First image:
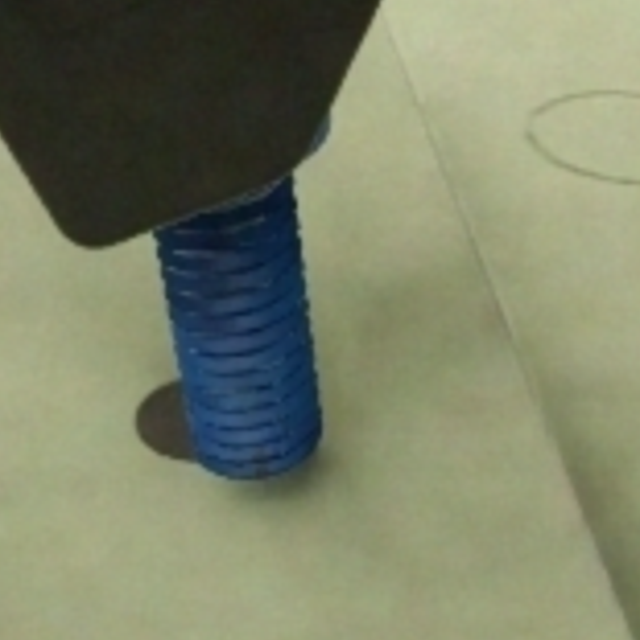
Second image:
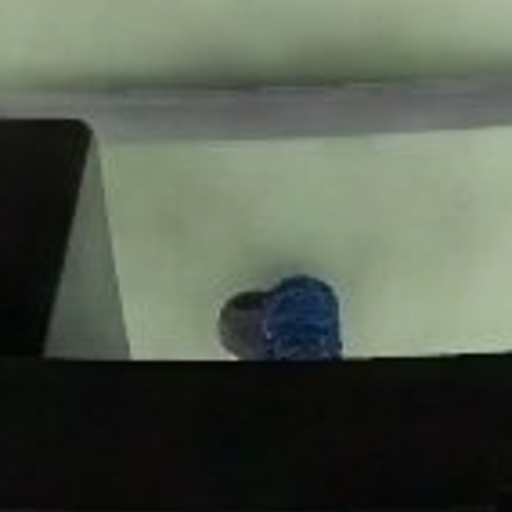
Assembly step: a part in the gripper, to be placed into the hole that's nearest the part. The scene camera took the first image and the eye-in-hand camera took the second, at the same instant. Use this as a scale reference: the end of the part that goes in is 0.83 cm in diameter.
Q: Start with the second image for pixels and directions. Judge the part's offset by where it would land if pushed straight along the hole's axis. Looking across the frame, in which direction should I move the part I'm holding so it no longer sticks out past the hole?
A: To the left.
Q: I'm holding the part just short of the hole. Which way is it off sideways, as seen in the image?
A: Right.
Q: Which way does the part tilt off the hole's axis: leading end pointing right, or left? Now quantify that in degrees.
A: Right, 5.5°
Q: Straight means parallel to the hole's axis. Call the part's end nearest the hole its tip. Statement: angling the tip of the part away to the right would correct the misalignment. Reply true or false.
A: false
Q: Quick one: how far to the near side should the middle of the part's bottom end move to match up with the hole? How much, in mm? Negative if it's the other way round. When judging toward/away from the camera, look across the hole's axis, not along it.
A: -2.5
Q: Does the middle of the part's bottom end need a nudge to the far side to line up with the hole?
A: Yes
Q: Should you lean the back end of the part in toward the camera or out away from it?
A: toward
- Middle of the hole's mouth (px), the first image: (203, 415)
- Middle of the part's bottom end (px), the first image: (258, 441)
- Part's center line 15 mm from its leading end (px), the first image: (225, 229)
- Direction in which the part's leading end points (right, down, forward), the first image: [0.11, 0.81, 0.57]
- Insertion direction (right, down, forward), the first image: [0.00, 0.77, 0.63]
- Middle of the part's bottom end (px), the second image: (300, 304)
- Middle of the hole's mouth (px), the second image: (257, 326)
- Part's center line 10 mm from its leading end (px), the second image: (302, 352)
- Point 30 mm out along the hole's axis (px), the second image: (281, 460)
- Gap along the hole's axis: 1.5 mm
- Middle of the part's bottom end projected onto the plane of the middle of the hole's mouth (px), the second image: (298, 298)
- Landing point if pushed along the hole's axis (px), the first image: (258, 458)
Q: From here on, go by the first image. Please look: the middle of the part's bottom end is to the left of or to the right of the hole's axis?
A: Right
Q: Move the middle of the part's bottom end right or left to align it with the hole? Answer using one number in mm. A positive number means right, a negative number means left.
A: -3.4
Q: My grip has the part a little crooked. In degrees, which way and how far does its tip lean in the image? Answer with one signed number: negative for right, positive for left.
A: -5.8°
